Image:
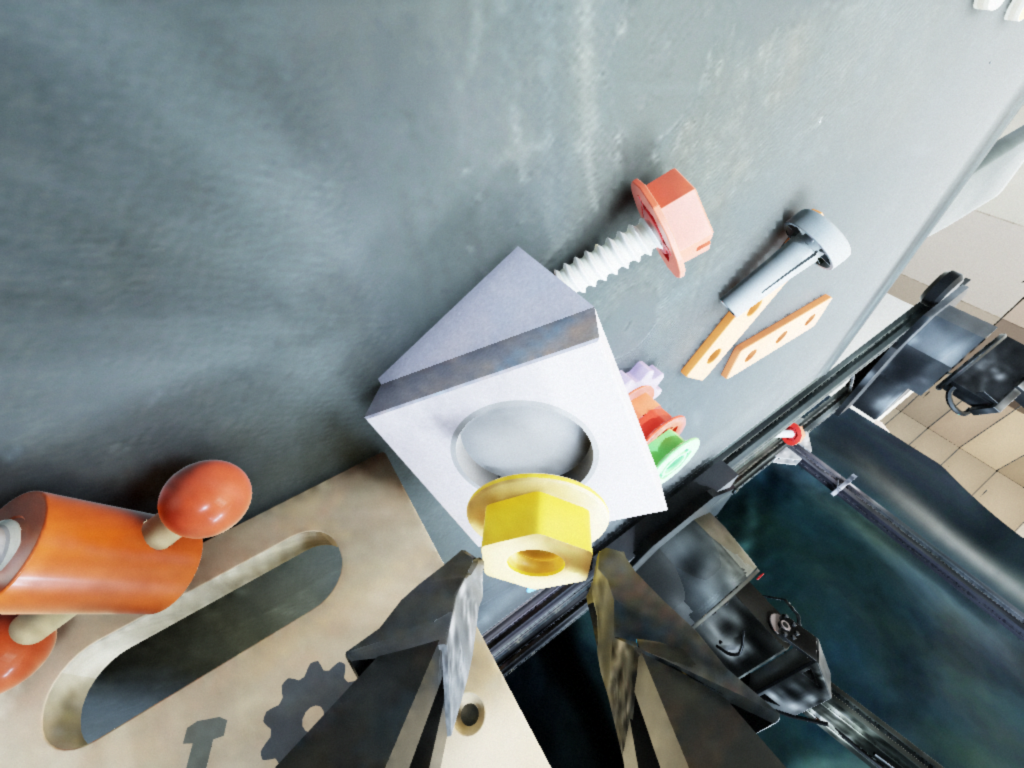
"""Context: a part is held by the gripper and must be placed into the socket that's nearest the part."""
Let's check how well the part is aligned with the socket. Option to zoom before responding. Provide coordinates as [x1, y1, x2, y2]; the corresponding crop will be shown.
[380, 300, 720, 640]
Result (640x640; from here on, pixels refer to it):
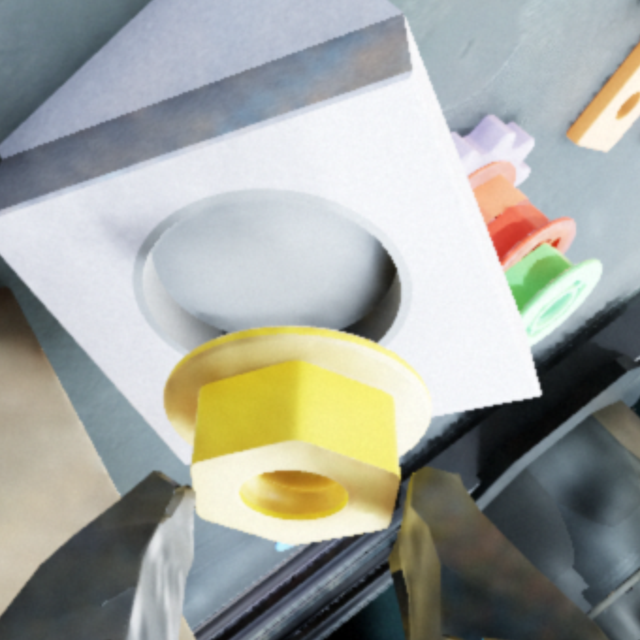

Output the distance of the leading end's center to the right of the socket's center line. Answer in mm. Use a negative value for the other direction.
4.4

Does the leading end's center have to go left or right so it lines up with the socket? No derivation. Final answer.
Left

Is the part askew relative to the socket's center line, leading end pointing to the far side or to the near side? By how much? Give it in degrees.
4° to the near side

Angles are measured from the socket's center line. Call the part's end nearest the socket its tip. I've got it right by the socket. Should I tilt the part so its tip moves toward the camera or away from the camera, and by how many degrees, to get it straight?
Tip away from the camera, 4°

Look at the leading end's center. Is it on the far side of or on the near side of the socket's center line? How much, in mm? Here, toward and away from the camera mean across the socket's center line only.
4.4 mm to the near side

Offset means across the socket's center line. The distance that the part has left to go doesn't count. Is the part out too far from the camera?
No

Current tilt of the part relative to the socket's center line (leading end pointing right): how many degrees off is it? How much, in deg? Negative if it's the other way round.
-1

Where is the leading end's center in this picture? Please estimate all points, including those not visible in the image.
(295, 401)

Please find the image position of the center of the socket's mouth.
(270, 295)

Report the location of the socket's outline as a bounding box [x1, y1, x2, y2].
[142, 197, 401, 375]

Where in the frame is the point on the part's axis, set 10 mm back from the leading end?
(294, 475)

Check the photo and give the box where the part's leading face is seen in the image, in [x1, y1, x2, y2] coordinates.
[164, 321, 430, 466]

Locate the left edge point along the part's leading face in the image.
(164, 393)

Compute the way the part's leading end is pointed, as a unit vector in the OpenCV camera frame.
[0.07, -0.67, 0.74]

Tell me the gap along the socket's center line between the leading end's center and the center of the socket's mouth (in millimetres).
22.1

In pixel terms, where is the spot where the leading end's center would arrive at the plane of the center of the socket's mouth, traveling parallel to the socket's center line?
(300, 277)

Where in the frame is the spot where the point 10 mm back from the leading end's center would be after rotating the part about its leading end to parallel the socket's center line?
(293, 472)
